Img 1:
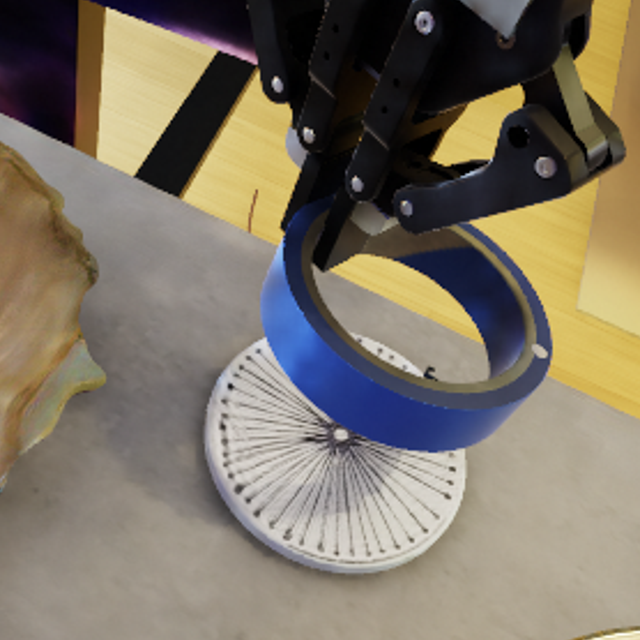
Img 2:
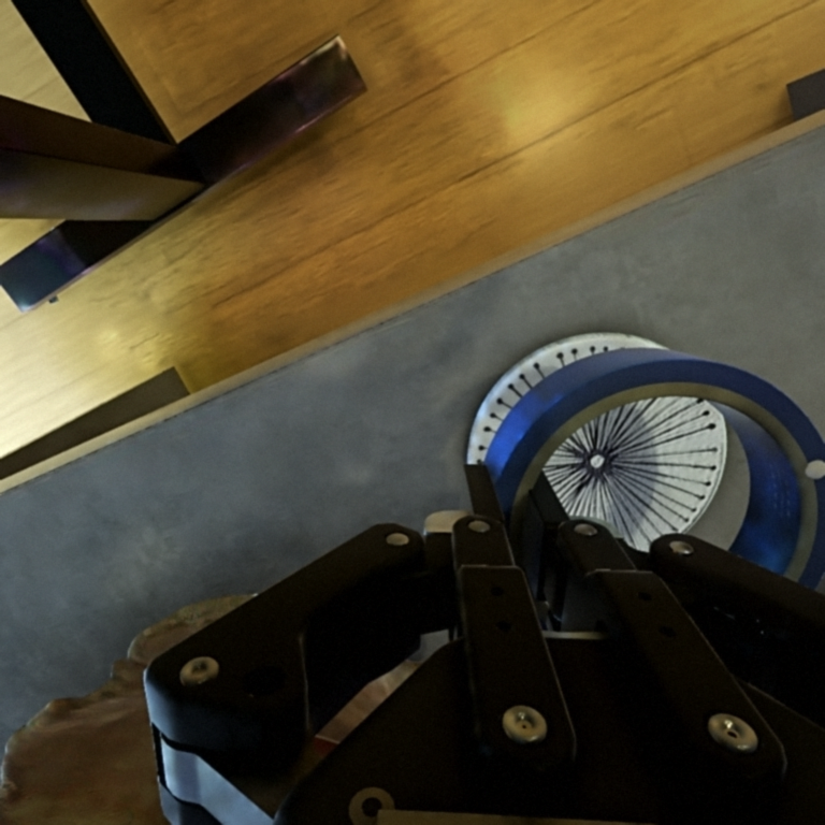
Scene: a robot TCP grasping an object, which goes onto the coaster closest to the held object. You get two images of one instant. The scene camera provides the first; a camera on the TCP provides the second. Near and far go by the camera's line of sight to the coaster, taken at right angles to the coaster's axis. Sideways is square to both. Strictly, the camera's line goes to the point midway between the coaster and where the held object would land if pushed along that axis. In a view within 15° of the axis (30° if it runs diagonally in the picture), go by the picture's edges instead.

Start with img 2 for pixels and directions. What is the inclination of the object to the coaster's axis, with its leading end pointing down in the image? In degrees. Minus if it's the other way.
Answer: 6
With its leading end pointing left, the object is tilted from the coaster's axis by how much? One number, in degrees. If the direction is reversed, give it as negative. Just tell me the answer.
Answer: 1
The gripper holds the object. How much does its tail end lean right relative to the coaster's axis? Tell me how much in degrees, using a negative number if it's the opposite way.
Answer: 1
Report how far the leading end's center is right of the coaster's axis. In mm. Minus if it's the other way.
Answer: -5.8
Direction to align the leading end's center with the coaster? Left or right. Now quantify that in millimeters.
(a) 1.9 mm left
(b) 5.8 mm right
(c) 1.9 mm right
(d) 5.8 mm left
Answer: b
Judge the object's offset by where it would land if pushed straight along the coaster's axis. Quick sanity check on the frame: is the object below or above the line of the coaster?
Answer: Above
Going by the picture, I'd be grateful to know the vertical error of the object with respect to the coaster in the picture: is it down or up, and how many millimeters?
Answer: Up, 10.0 mm
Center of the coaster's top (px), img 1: [339, 435]
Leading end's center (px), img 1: [390, 333]
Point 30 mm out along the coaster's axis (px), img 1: [363, 393]
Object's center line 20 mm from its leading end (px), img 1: [415, 296]
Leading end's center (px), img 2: [628, 498]
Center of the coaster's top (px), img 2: [596, 462]
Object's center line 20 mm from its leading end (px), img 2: [655, 524]
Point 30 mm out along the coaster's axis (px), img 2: [620, 495]
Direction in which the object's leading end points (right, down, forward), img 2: [0.01, -0.21, 0.98]
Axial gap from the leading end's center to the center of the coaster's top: 51.9 mm
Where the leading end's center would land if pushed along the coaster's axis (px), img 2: [584, 439]
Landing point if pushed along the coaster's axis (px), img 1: [346, 411]
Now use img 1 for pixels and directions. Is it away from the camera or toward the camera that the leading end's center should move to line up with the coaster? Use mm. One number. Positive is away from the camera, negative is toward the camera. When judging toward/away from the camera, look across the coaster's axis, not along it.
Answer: -11.3
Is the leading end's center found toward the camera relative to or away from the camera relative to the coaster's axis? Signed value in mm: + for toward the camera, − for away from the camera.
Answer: -11.3
